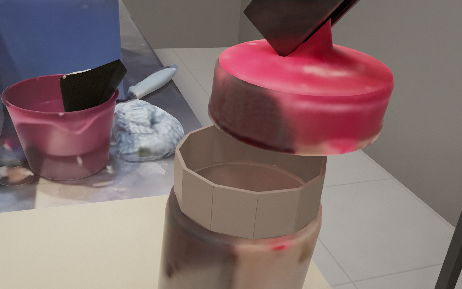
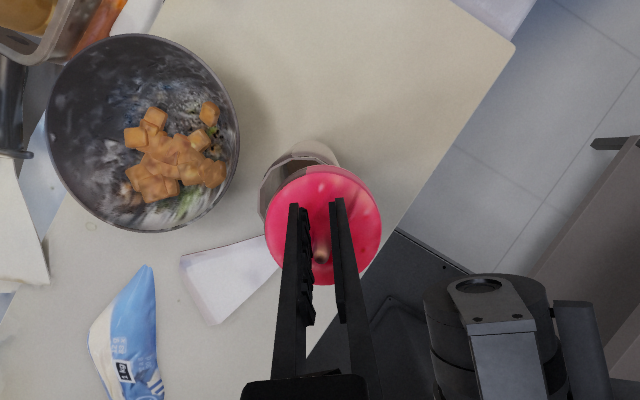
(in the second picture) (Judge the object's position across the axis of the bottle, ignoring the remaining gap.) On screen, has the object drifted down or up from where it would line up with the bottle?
Down
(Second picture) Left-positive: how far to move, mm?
13 mm
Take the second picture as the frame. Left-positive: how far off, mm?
-13 mm
